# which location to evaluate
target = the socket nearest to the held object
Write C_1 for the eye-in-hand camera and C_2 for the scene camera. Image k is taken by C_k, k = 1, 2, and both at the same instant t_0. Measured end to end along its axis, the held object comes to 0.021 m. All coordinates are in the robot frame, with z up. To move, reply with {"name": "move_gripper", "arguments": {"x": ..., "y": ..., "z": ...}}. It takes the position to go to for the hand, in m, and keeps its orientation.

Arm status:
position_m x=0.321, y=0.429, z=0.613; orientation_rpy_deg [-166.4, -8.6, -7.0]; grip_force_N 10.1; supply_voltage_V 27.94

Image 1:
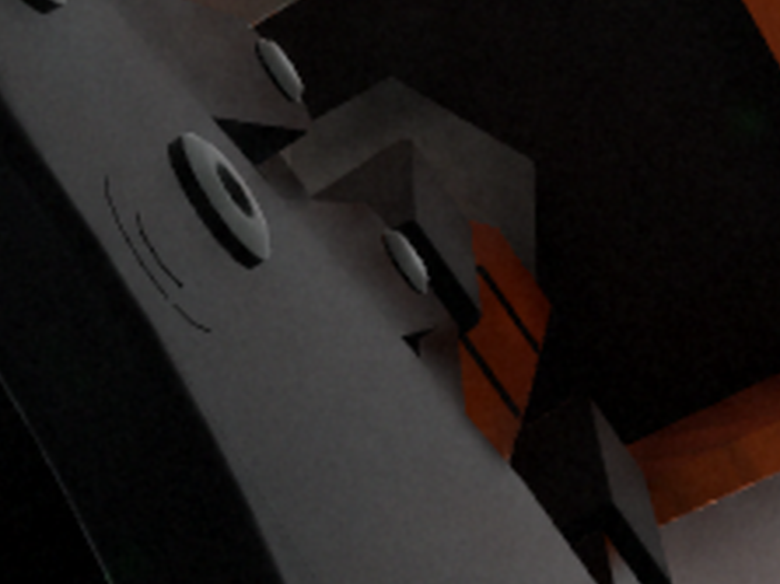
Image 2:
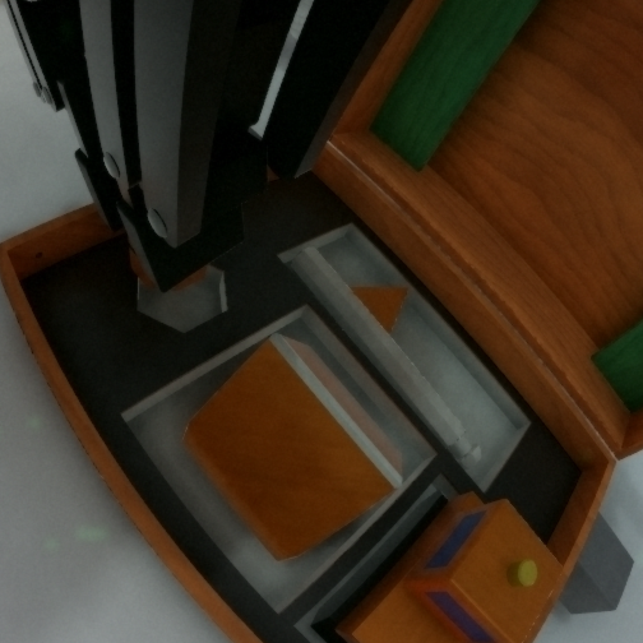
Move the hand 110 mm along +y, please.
{"name": "move_gripper", "arguments": {"x": 0.321, "y": 0.539, "z": 0.613}}
